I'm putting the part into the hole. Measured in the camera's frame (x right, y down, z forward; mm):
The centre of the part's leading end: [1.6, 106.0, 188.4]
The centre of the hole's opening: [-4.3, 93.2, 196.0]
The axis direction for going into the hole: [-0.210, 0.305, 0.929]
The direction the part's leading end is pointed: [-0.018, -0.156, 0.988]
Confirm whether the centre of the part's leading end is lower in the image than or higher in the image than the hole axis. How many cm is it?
1.5 cm lower
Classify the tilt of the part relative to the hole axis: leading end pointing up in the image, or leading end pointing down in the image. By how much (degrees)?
27° up
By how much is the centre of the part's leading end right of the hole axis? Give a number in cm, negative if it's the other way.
0.5
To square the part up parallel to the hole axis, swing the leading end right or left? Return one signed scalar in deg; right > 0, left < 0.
-10
